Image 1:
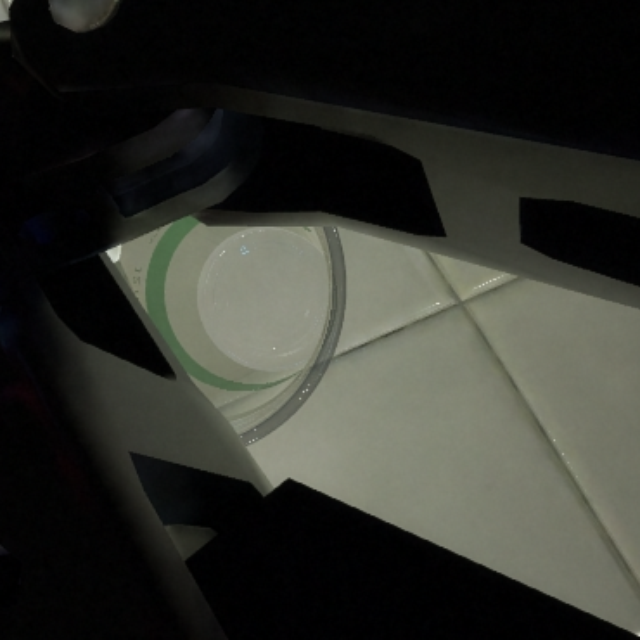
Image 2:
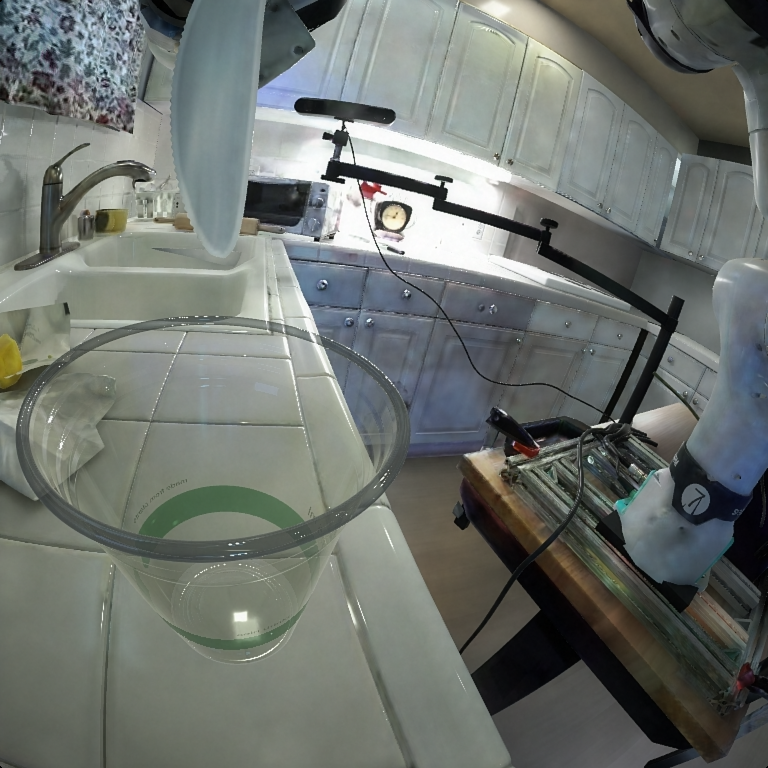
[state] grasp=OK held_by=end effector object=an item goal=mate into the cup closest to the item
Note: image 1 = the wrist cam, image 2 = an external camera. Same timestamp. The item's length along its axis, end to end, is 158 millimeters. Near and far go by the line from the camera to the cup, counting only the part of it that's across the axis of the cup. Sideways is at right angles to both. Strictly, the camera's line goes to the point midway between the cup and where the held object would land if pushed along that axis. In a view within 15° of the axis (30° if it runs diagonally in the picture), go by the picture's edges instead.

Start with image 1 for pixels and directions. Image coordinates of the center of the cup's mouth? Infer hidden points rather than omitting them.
(163, 277)

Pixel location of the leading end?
(112, 262)

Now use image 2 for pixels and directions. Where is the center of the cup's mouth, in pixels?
(211, 381)

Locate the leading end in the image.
(220, 257)

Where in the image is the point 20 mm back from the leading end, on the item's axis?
(221, 157)

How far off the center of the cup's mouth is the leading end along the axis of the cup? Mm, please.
29.2 mm

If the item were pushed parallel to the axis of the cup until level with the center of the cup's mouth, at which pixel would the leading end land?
(215, 386)

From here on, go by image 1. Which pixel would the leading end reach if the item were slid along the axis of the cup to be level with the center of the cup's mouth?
(157, 272)

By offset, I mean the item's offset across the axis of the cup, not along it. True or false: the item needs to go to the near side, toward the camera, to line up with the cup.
True

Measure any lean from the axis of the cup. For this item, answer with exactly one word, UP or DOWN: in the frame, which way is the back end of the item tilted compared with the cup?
UP

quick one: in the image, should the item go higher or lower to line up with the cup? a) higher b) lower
b

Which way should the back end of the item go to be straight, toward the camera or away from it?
Away from the camera, by 3°.

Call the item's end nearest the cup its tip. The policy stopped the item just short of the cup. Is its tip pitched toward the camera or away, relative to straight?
Its tip is pitched away from the camera.

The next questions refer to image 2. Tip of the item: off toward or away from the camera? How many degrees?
Away, 3°

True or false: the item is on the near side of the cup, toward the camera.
True
